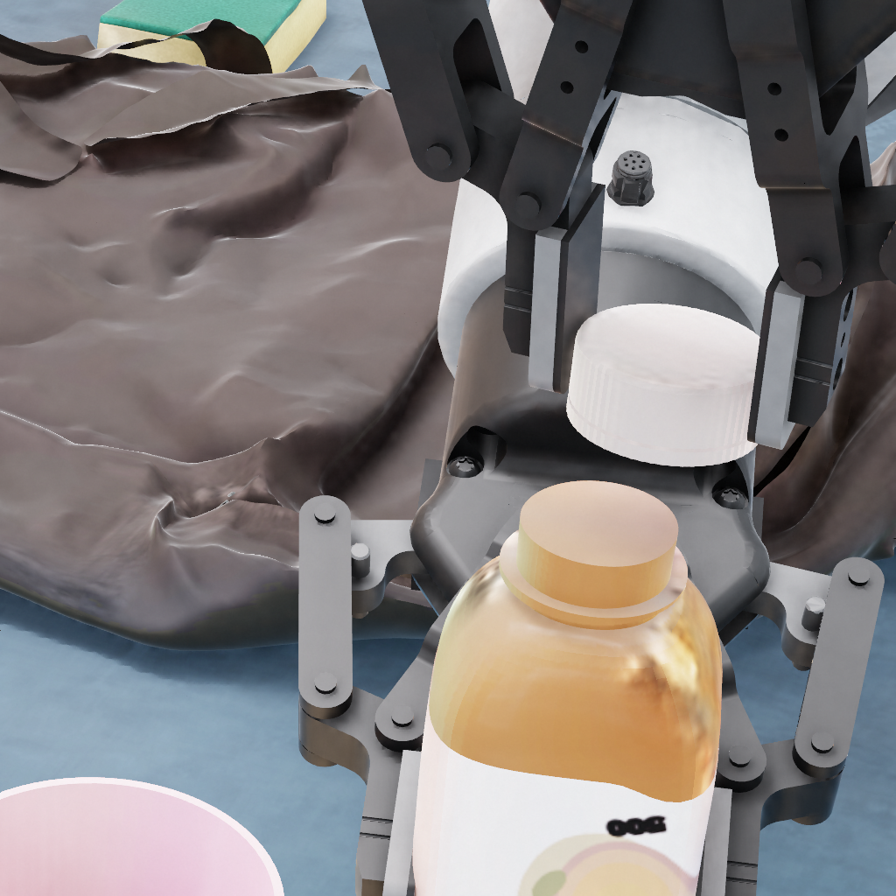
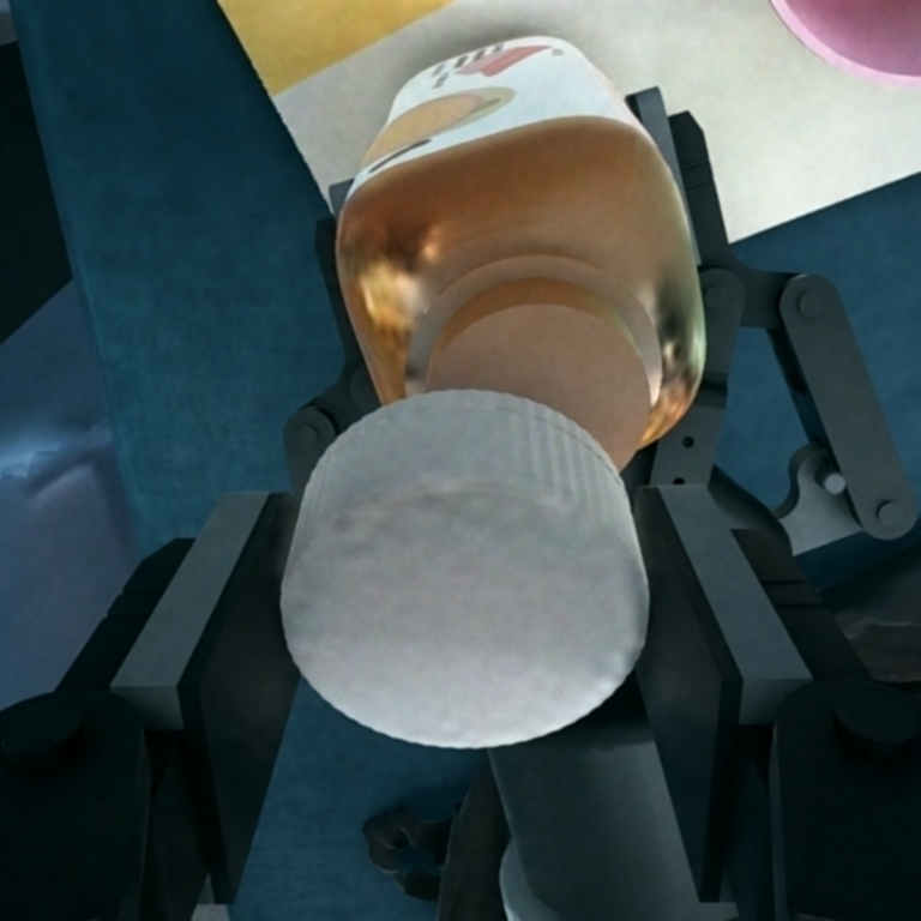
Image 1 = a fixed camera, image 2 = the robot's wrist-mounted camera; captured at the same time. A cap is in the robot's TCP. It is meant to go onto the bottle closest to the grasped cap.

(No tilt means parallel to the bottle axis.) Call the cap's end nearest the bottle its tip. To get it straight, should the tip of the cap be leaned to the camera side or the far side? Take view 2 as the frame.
Lean it 4° to the far side.
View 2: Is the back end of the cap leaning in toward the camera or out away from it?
away
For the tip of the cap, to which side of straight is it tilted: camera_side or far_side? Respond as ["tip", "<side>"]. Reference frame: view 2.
["tip", "camera_side"]
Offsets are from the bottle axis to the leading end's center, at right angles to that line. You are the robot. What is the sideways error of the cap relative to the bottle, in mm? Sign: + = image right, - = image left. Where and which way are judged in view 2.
-9.8 mm
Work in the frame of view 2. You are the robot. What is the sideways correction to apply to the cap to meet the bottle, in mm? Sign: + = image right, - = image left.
+9.8 mm
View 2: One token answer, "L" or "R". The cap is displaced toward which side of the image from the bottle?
L
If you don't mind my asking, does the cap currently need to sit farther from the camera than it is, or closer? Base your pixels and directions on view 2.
closer
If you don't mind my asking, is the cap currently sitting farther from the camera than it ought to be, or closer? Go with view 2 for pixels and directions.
farther
